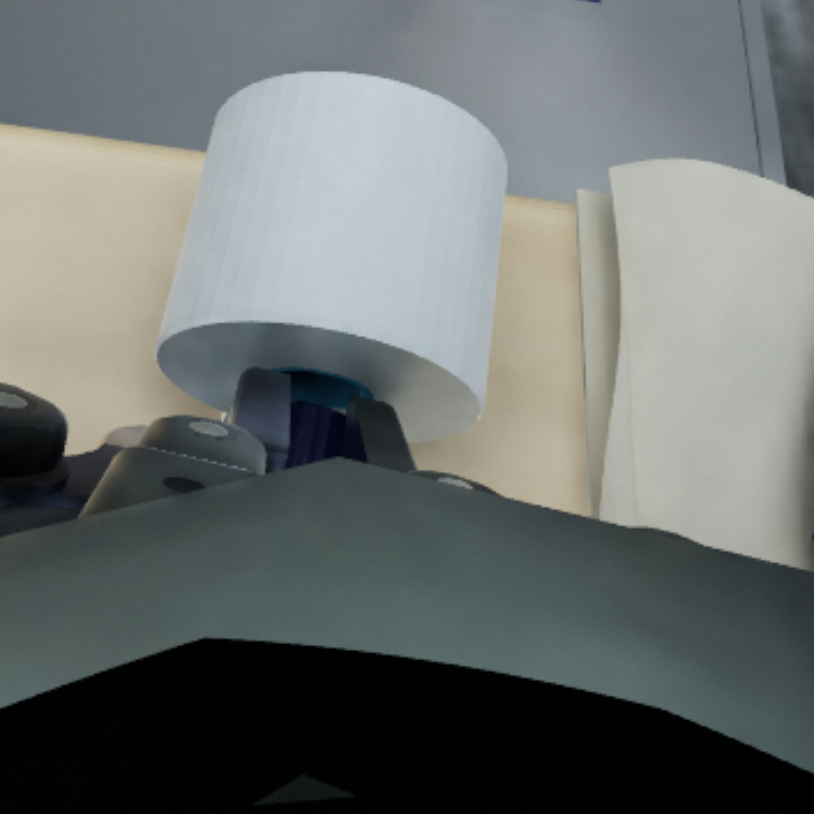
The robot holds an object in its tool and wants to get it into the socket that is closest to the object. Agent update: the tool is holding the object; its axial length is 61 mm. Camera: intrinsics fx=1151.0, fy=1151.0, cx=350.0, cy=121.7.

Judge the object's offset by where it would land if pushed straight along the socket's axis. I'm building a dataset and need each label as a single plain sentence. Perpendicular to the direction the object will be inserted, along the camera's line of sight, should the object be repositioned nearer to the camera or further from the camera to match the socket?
It should be repositioned nearer to the camera.
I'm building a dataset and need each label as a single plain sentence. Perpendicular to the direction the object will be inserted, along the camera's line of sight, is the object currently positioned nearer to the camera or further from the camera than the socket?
It is positioned further from the camera.
